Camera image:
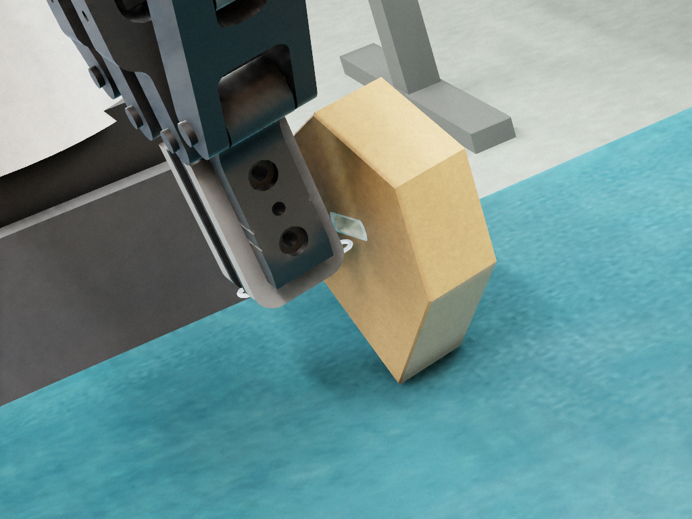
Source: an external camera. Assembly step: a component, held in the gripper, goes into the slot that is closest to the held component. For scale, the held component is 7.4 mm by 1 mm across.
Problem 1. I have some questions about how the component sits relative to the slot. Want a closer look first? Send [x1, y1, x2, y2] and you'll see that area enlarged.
[300, 190, 400, 290]
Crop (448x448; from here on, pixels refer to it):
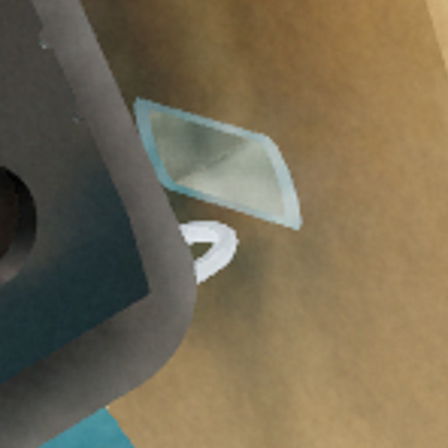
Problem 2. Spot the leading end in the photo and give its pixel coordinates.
(229,230)
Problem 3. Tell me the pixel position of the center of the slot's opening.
(216,162)
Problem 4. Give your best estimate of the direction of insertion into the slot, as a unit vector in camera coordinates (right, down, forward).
[0.77, -0.46, 0.44]
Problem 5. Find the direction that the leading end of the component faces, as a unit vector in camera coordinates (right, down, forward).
[0.86, -0.43, 0.28]
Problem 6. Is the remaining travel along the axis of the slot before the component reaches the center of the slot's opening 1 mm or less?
yes
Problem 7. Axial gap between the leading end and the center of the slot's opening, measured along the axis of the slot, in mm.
0.8 mm
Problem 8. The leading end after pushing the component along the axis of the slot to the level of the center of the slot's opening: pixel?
(242,223)
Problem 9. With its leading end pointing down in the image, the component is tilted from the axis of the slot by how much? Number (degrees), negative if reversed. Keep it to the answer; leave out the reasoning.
+4
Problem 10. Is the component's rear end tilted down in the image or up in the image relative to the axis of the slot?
up
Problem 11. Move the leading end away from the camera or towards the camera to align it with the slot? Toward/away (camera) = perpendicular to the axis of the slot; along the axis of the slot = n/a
towards
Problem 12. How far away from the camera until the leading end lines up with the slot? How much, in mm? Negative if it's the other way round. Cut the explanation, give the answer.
-0.9
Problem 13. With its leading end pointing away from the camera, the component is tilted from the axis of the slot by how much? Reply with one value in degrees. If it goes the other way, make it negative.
-10
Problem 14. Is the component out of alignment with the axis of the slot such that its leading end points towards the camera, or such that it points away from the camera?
towards
